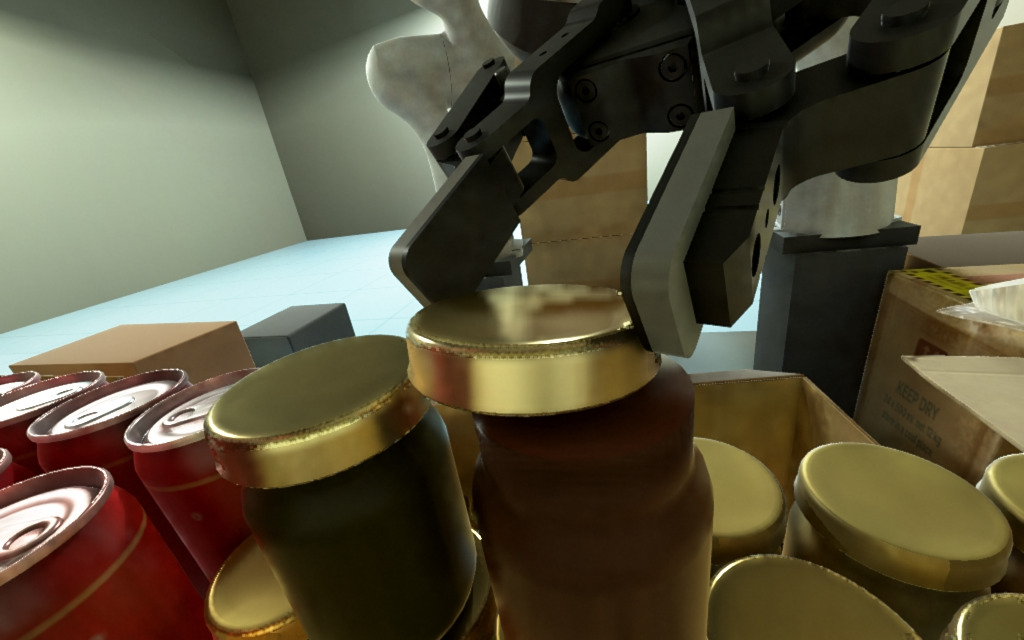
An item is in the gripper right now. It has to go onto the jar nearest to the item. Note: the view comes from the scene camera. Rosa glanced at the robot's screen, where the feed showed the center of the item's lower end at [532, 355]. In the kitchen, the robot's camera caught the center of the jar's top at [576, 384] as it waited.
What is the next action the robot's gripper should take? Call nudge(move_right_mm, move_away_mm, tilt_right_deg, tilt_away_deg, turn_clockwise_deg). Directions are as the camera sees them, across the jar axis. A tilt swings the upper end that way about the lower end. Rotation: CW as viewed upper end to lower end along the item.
nudge(8.4, -5.5, -4, -6, 0)
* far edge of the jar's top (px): [566, 338]
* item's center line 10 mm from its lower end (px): [529, 309]
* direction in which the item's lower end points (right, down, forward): [0.07, 0.96, 0.27]
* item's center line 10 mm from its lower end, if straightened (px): [525, 311]
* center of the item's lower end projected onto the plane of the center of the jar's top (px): [534, 374]
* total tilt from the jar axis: 7°
